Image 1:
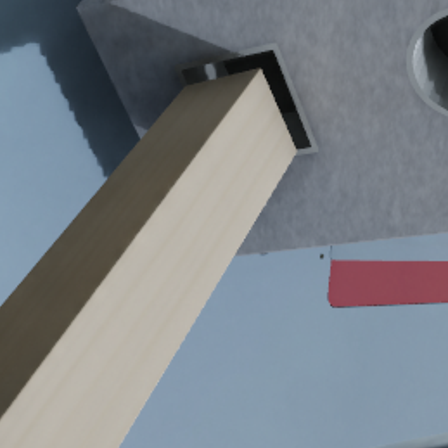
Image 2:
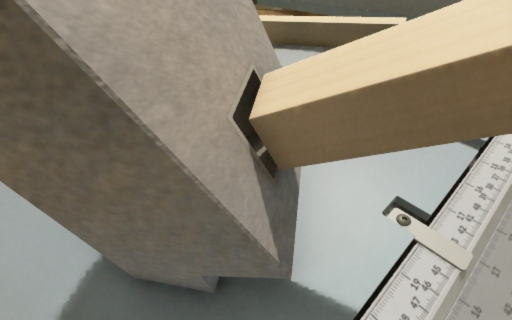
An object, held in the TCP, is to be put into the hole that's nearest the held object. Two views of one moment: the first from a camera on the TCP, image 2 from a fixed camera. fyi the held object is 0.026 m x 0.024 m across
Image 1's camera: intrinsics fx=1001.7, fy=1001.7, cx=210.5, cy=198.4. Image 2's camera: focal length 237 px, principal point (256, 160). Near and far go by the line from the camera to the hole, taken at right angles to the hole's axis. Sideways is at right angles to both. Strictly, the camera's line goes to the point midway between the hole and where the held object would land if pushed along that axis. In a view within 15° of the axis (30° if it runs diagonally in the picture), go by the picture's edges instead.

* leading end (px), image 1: (241, 118)
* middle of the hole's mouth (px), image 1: (246, 108)
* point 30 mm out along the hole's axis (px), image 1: (207, 169)
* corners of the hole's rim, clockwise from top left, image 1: (180, 70), (273, 49), (311, 147), (222, 162)
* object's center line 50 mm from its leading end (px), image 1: (164, 224)
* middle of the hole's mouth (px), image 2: (263, 122)
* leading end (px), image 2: (271, 121)
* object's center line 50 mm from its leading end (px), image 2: (443, 76)
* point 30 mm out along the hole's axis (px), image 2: (352, 95)
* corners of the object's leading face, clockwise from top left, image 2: (263, 74), (287, 123), (279, 170), (247, 119)
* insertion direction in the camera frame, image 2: [-0.87, 0.20, 0.46]
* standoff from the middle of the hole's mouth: 2.1 mm
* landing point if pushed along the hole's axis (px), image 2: (266, 123)
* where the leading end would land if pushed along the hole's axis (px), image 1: (243, 114)
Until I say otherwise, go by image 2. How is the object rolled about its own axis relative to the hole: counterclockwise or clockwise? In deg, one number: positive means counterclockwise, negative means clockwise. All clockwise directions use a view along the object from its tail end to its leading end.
2
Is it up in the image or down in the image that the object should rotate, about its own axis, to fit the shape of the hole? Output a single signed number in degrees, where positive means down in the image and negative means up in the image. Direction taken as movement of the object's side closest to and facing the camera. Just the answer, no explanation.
-2
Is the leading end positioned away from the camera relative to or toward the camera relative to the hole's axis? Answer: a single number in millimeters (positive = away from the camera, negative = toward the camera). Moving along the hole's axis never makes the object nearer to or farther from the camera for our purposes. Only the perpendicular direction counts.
2.1
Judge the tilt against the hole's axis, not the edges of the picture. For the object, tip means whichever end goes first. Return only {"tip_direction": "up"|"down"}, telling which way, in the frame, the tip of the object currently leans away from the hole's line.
{"tip_direction": "up"}
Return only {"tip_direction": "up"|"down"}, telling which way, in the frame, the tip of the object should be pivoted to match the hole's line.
{"tip_direction": "down"}
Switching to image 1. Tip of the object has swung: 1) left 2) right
2
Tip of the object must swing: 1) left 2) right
1
